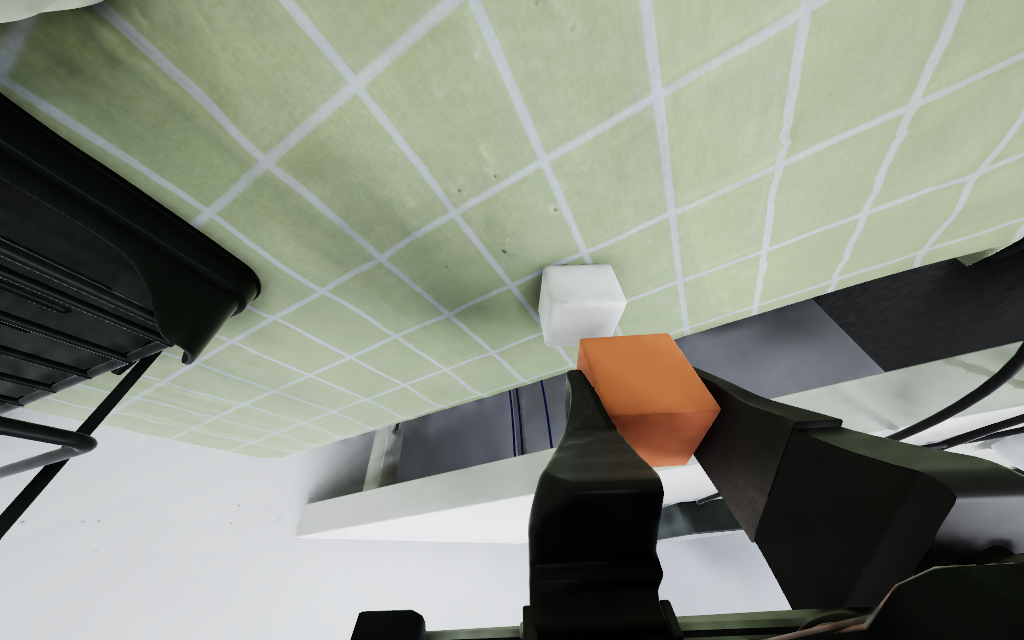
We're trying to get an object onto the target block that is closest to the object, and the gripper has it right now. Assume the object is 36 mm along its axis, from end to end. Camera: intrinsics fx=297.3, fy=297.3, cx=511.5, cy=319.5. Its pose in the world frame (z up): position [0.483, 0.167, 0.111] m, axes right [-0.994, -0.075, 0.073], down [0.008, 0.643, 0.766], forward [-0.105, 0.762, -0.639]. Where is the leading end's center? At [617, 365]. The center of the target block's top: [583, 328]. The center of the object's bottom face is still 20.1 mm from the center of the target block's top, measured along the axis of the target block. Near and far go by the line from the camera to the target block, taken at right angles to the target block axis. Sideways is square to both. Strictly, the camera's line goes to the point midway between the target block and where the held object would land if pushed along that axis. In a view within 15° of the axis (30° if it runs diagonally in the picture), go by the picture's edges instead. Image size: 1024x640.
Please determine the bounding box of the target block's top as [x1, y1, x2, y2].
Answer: [545, 303, 628, 348]

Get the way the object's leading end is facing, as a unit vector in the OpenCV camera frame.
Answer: [-0.03, -0.62, 0.79]

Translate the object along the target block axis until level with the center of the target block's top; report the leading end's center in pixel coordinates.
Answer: [604, 328]

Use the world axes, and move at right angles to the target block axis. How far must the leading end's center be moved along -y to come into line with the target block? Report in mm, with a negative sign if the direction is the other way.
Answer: 0.6

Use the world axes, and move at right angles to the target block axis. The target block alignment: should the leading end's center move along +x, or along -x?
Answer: +x

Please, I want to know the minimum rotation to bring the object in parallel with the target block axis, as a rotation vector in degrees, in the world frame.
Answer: [-12, -3, 0]

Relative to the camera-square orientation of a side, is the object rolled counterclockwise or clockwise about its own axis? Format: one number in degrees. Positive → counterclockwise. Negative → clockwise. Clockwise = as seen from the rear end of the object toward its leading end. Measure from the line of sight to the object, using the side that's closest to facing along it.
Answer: -24

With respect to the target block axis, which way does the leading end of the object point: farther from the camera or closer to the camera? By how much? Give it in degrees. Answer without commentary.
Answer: farther, 12°

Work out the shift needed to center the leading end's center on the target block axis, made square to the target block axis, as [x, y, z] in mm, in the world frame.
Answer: [10.1, -0.6, 0.0]

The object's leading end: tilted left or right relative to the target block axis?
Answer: left

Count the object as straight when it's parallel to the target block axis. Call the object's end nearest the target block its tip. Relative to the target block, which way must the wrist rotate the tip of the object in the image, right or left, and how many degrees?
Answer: Right, 2 degrees

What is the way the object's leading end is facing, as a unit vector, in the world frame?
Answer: [-0.05, 0.21, -0.98]

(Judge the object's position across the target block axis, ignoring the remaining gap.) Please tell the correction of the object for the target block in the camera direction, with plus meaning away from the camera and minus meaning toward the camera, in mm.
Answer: -5.0 mm

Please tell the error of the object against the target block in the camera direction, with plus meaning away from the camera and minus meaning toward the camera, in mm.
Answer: +5.0 mm

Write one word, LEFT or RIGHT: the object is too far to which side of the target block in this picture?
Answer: RIGHT

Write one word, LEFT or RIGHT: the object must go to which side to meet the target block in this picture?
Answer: LEFT
